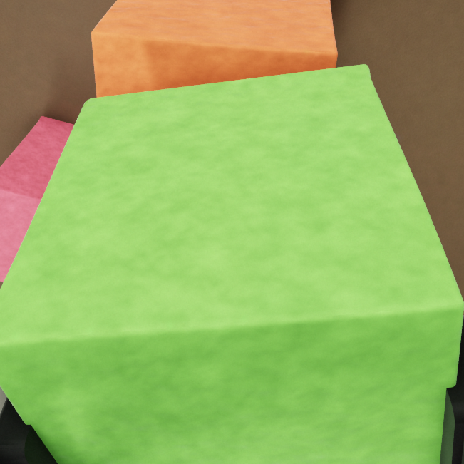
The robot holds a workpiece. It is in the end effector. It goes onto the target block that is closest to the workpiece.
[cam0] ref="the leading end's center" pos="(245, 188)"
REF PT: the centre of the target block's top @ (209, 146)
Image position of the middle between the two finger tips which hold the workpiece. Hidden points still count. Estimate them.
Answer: (244, 255)
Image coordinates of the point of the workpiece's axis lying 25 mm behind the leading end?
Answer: (244, 266)
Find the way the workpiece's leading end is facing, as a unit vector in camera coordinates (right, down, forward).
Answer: [0.00, -0.53, 0.85]
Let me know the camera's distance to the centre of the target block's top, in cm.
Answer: 15.2 cm
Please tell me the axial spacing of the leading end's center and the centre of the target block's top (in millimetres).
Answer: 17.3
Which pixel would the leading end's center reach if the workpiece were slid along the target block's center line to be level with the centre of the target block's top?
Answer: (249, 148)
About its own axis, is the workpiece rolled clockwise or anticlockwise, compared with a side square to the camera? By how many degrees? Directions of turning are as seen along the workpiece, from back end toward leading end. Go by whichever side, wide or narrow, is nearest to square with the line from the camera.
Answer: 8 degrees anticlockwise
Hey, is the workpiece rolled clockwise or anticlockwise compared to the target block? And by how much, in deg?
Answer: 12 degrees anticlockwise
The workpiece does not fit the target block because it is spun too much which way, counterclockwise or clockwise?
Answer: counterclockwise
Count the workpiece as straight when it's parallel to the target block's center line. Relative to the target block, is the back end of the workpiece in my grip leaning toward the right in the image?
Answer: Yes
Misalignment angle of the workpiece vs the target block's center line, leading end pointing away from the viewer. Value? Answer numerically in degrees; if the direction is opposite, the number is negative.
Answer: -1
